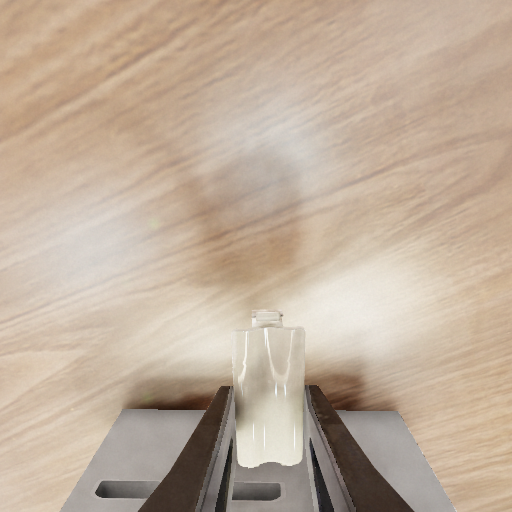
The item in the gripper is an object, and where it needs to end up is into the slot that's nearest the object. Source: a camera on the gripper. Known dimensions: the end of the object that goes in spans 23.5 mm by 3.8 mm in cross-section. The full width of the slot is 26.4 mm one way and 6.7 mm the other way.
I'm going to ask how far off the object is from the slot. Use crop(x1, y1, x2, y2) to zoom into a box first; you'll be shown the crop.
crop(80, 202, 390, 512)
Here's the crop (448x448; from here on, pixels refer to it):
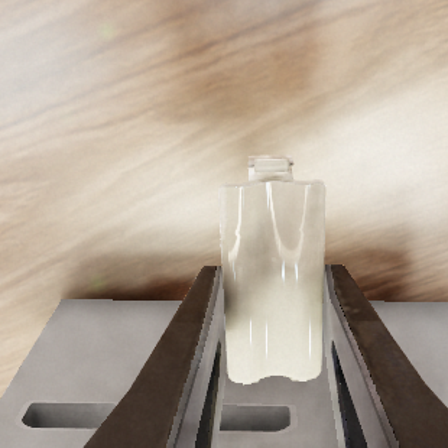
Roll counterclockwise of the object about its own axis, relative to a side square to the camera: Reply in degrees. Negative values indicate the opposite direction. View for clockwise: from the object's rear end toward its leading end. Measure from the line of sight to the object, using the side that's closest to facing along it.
4
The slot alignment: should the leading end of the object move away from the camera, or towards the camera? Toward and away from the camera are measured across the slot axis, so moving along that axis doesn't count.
Away
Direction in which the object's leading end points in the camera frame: [0.02, 0.97, 0.26]
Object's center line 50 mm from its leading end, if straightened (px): [272, 209]
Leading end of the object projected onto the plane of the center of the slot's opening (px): [275, 446]
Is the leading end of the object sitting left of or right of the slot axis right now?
Right
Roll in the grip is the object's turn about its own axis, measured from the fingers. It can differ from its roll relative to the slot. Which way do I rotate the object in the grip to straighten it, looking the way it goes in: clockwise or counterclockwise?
clockwise
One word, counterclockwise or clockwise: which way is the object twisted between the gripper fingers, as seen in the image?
counterclockwise
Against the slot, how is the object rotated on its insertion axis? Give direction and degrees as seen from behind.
Anticlockwise 4°
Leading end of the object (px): [274, 379]
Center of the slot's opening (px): [244, 418]
